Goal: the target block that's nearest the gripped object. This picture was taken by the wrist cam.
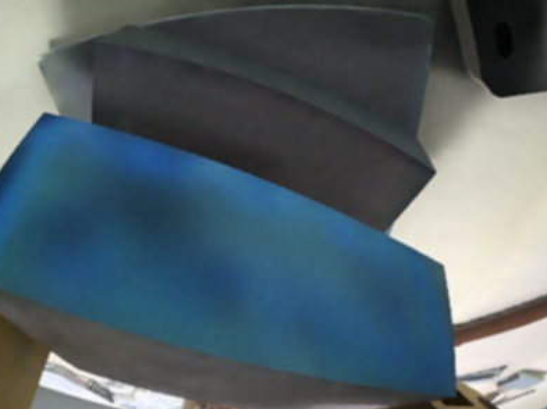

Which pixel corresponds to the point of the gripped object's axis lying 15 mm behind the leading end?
(210,350)
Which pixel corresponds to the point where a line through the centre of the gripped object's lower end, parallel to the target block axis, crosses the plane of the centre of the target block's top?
(238,200)
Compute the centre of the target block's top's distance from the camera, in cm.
9.2 cm
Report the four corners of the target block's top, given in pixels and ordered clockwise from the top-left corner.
(94,40), (441,174), (318,299), (91,229)
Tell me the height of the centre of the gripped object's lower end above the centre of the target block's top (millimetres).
30
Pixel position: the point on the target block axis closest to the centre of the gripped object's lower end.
(224,286)
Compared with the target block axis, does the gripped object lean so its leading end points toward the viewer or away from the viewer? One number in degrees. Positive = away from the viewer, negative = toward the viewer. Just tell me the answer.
-8
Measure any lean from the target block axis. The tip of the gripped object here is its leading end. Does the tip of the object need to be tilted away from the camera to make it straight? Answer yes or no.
yes
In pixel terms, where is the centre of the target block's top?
(240,199)
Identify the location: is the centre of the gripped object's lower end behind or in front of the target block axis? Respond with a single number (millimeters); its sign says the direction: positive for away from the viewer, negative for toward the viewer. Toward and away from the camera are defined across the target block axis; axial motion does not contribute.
0
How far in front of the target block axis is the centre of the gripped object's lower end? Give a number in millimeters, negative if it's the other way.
0
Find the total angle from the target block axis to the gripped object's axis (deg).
8
